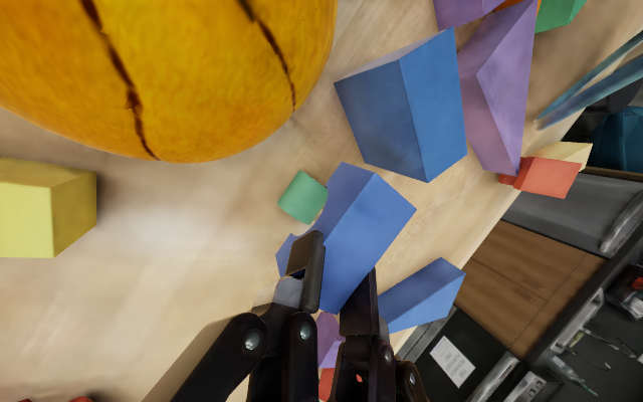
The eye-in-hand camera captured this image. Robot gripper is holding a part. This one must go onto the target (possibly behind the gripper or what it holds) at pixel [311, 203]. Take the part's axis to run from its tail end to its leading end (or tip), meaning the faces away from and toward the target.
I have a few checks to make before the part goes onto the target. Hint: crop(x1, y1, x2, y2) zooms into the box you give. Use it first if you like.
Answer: crop(230, 140, 390, 300)
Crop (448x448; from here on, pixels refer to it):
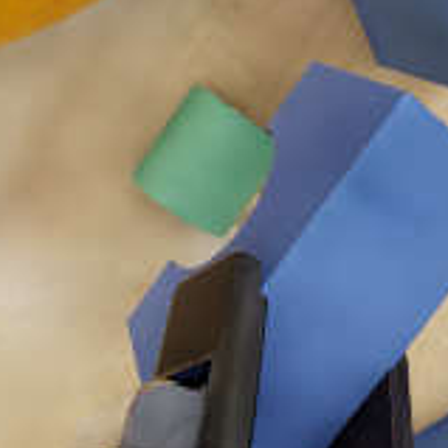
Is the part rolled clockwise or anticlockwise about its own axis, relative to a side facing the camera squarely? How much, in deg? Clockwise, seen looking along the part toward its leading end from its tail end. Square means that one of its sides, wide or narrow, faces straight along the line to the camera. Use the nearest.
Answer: Anticlockwise, 15 degrees
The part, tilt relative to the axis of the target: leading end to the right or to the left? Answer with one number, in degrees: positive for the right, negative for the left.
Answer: +3
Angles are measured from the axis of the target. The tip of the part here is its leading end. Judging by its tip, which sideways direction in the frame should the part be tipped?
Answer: Left
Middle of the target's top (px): (227, 178)
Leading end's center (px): (275, 228)
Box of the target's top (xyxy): [179, 124, 275, 233]
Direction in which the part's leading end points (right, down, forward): [-0.33, -0.31, 0.89]
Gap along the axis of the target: 34 mm
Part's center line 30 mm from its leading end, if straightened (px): (336, 291)
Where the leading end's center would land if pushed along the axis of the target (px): (227, 178)
